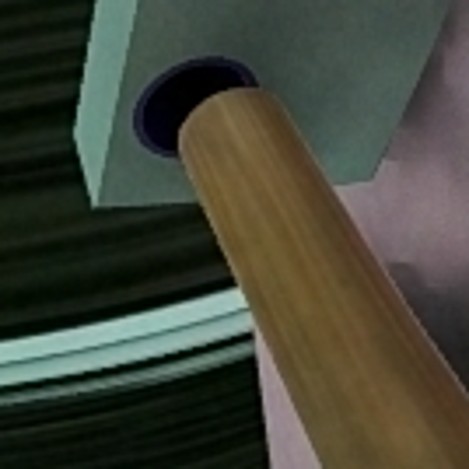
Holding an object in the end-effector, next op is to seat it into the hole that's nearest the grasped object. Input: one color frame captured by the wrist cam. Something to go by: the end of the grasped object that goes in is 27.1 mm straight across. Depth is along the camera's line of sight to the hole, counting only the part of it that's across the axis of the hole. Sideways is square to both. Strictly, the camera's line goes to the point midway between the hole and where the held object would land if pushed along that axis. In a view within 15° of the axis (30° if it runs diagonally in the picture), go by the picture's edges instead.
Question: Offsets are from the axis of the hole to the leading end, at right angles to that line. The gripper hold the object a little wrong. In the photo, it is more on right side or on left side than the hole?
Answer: Right side
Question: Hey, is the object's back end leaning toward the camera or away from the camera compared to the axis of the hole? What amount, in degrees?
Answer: Toward, 1°
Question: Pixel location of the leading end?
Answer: (230, 128)
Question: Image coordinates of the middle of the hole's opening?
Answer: (197, 110)
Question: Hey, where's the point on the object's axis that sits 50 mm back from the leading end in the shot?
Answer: (318, 293)
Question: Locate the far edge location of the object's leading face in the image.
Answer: (246, 160)
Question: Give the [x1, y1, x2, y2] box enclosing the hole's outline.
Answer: [142, 64, 251, 152]
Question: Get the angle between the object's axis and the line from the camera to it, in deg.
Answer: 47°
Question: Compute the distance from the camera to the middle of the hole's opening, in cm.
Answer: 16.6 cm
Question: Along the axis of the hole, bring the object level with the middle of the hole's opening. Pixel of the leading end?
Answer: (218, 106)
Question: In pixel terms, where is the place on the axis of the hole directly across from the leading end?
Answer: (208, 133)
